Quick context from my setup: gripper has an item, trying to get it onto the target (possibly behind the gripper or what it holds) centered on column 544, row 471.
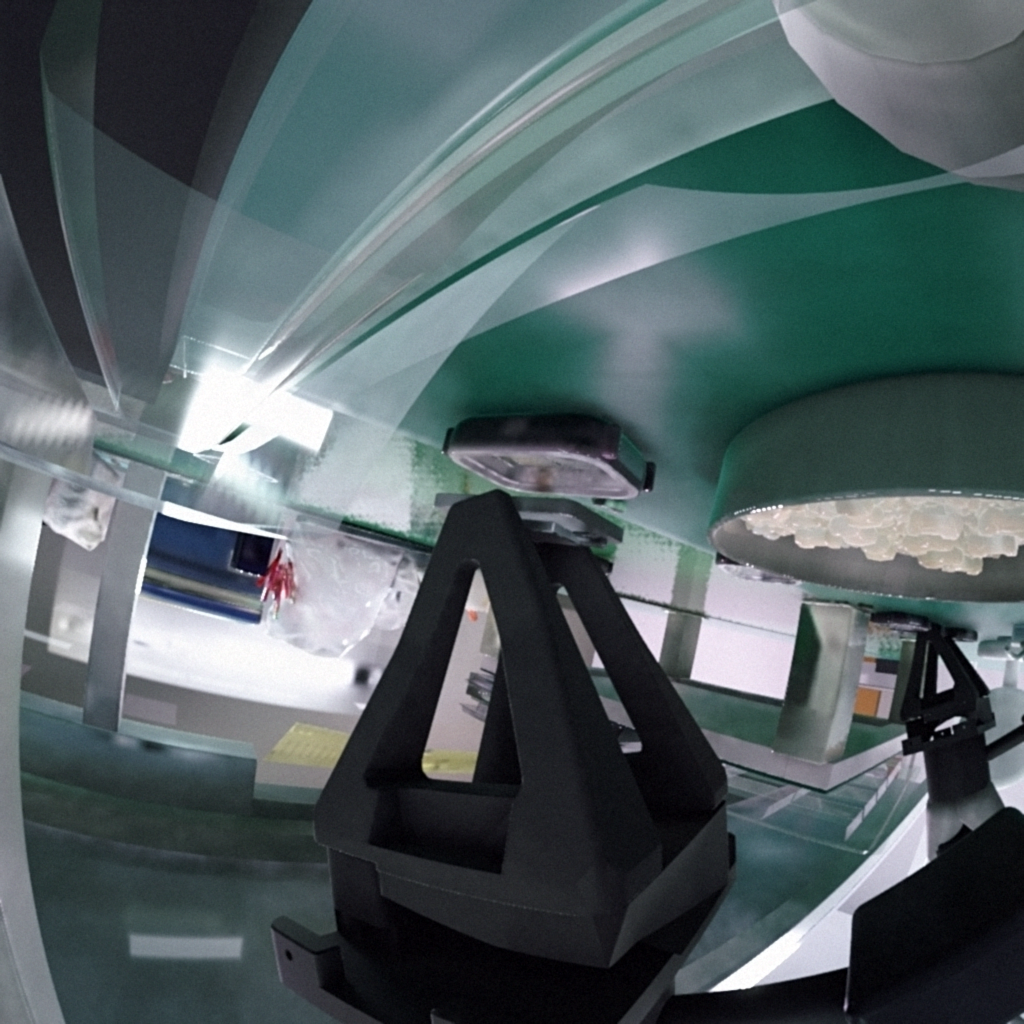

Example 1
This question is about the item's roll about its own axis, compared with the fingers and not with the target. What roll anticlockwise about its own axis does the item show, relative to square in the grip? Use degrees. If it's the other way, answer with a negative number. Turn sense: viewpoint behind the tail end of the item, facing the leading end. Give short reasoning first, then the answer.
Across its leading end, its midline runs from (468, 508) to (603, 516)
Square in the fingers, that would run from (469, 508) to (602, 516)
So it's rolled about 1° clockwise
=> -1

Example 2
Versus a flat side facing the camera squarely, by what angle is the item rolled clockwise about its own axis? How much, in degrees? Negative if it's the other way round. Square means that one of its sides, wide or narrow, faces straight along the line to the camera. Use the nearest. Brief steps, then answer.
Across its leading end, its midline runs from (468, 508) to (603, 516)
Square to the camera, that would run from (451, 497) to (609, 526)
So it's rolled about 34° anticlockwise
=> -34

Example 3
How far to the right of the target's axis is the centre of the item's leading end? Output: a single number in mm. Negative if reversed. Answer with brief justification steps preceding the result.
Leading end at (530, 512), target at (544, 471)
Gap along the axis ≈ 11.6 mm
Pushed straight on, it lands at (540, 465)
Its miss has a component of 5.6 px to the left
Scale that way ≈ 4.11 px/mm
Offset = 5.6 / 4.11 = 1.4 mm
=> -1.4

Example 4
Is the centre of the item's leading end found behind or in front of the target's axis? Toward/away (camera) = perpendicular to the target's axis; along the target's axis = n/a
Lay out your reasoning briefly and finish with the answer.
Leading end at (530, 512), target at (544, 471)
Gap along the axis ≈ 11.6 mm
Pushed straight on, it lands at (540, 465)
Its miss has a component of 5.0 px toward the viewer
Scale that way ≈ 1.07 px/mm
Offset = 5.0 / 1.07 = 4.7 mm
=> in front

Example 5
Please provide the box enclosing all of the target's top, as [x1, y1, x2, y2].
[461, 450, 629, 491]

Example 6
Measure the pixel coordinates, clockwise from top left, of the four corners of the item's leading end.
(430, 492), (573, 498), (628, 531), (501, 521)

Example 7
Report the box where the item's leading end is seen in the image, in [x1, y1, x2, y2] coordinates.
[430, 492, 628, 531]

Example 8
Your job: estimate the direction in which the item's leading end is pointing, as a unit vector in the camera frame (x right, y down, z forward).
[0.19, -0.97, 0.18]

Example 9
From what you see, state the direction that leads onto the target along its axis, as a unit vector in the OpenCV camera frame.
[0.21, -0.96, 0.17]

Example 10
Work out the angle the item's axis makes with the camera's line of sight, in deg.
80°
